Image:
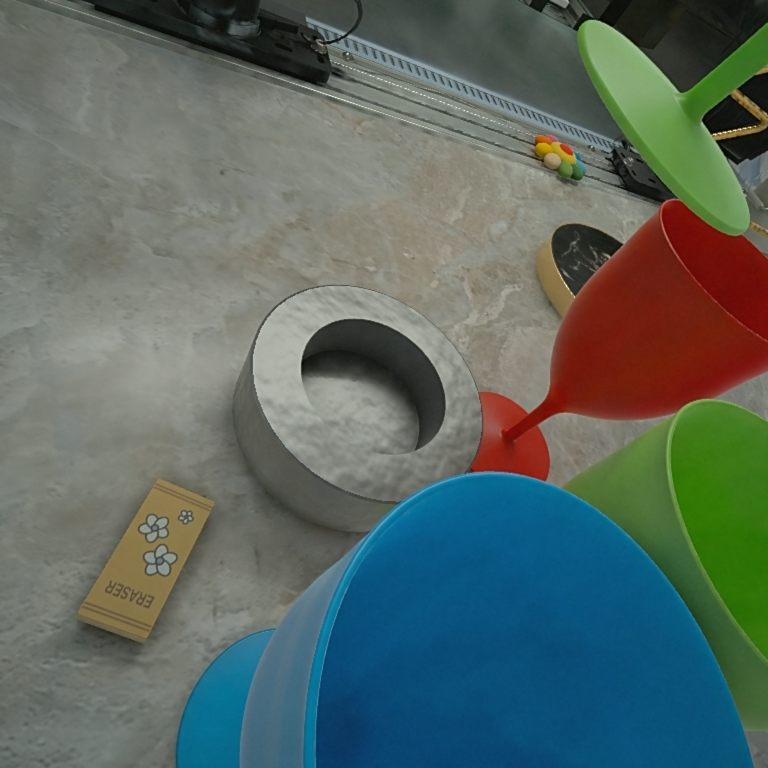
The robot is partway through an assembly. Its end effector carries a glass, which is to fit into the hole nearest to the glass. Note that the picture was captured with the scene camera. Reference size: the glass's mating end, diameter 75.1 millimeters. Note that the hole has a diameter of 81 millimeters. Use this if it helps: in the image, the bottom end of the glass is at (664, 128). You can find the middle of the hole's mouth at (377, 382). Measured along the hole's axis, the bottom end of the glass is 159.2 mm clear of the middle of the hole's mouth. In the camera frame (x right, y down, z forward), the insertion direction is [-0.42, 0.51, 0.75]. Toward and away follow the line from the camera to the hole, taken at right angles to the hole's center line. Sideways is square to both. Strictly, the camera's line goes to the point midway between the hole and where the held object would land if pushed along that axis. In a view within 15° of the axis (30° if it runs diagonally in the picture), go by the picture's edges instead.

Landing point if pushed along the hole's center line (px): (412, 398)
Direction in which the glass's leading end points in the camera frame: [-0.55, 0.41, 0.73]
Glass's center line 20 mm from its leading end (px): (736, 70)

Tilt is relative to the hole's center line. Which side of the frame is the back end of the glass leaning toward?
Right

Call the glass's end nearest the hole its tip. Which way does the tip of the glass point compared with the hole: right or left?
Left

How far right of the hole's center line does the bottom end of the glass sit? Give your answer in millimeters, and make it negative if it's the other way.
19.2
